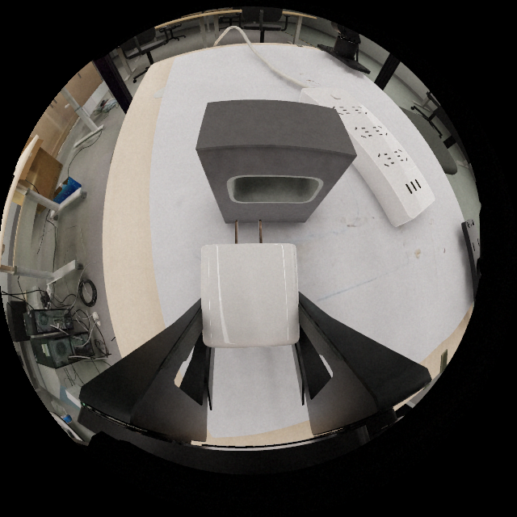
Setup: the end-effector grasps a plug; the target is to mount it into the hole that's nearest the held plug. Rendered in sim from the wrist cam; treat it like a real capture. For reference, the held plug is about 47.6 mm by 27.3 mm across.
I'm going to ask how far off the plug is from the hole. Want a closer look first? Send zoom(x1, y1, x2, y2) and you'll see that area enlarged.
zoom(140, 120, 370, 350)
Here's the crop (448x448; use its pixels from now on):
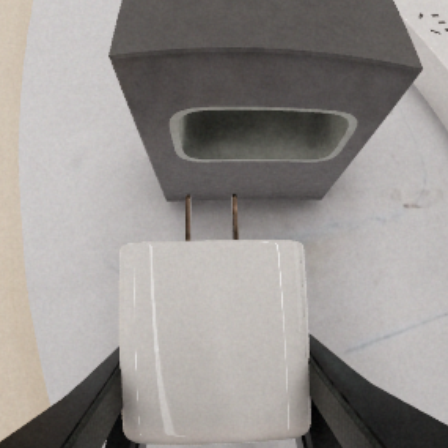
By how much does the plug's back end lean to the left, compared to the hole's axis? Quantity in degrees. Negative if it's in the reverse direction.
0
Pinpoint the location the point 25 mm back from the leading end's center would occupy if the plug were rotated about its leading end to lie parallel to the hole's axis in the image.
(212, 282)
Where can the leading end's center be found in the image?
(211, 195)
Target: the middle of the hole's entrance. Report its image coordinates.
(262, 137)
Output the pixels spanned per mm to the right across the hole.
3.3
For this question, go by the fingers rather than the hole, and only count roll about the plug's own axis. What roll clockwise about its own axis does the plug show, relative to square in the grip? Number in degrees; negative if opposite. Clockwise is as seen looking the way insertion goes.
1
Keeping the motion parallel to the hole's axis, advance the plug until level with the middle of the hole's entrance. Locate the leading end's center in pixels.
(210, 141)
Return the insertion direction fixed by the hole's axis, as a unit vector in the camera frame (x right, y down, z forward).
[-0.03, -0.99, 0.16]
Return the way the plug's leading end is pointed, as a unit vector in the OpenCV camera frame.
[-0.03, -0.98, 0.18]
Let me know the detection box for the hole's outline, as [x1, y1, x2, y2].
[178, 109, 349, 160]
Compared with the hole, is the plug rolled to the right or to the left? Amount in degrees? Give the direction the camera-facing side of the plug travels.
right, 2 degrees
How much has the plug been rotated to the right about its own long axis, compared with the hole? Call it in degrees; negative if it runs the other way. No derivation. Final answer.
2
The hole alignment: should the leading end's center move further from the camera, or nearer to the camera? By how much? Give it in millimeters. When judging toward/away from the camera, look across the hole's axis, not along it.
nearer, 1.0 mm
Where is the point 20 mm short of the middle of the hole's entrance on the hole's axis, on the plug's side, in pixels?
(267, 198)
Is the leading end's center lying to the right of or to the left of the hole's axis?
left
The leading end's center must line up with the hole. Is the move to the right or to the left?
right
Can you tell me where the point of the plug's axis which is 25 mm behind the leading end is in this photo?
(212, 281)
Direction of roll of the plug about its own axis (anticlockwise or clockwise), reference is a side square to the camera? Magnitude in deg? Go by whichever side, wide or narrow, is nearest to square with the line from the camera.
clockwise, 1 degree
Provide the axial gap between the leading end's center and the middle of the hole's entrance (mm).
17.8 mm
